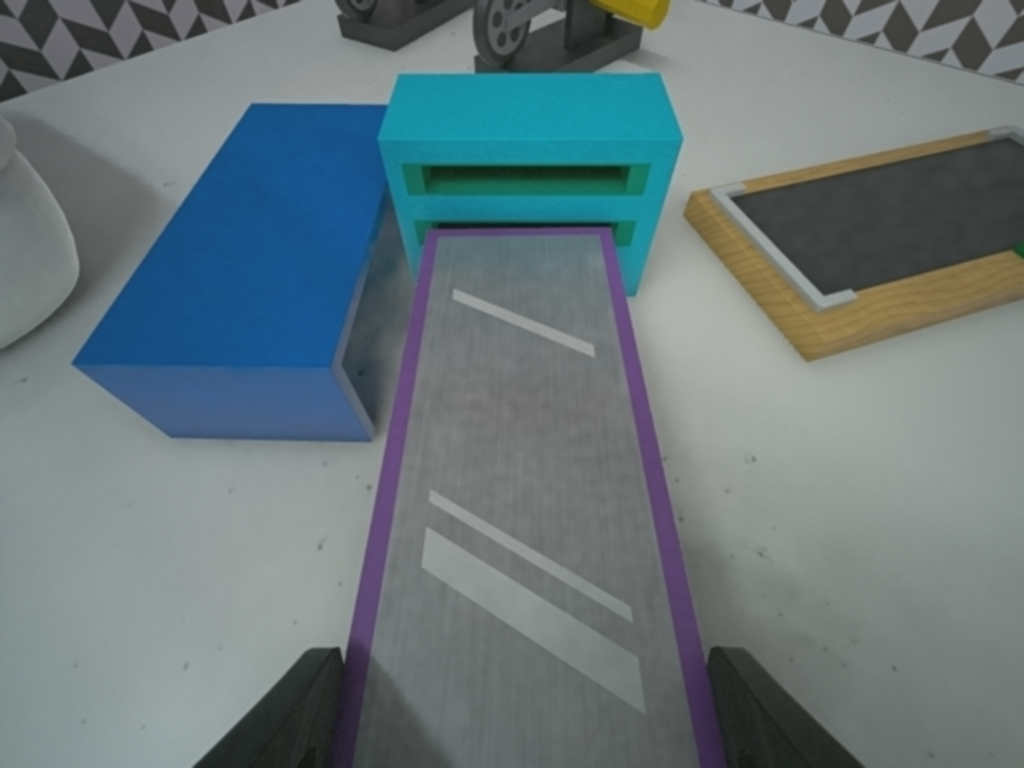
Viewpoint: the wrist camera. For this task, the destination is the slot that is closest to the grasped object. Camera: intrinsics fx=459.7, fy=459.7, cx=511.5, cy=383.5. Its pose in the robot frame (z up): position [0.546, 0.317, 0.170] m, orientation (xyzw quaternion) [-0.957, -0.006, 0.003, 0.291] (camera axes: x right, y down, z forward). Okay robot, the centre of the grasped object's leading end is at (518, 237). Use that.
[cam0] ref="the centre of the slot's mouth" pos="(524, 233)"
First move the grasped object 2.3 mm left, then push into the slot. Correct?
No. That move goes the wrong way. Swing the grasped object's tail end 3.4 degrees to the far side, pivoting on its leading end. Shift the grasped object 2.3 mm right. Then push it straight in.

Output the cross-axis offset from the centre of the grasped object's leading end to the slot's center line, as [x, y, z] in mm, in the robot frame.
[2.3, 0.0, 0.1]

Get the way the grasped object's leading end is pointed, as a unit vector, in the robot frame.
[-0.01, 1.00, -0.06]

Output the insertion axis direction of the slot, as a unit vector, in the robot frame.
[0.00, 1.00, 0.00]

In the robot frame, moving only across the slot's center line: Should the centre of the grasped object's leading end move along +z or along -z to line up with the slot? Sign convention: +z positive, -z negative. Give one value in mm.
0.1
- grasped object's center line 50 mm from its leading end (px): (519, 331)
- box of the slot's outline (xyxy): [431, 222, 618, 244]
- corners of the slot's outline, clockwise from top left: (431, 222), (618, 222), (613, 244), (435, 244)
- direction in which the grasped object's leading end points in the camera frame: [0.00, -0.80, 0.60]
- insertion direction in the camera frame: [0.01, -0.83, 0.56]
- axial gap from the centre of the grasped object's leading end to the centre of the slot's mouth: 2.3 mm
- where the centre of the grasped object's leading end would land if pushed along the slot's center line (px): (518, 233)
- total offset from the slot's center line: 2.3 mm
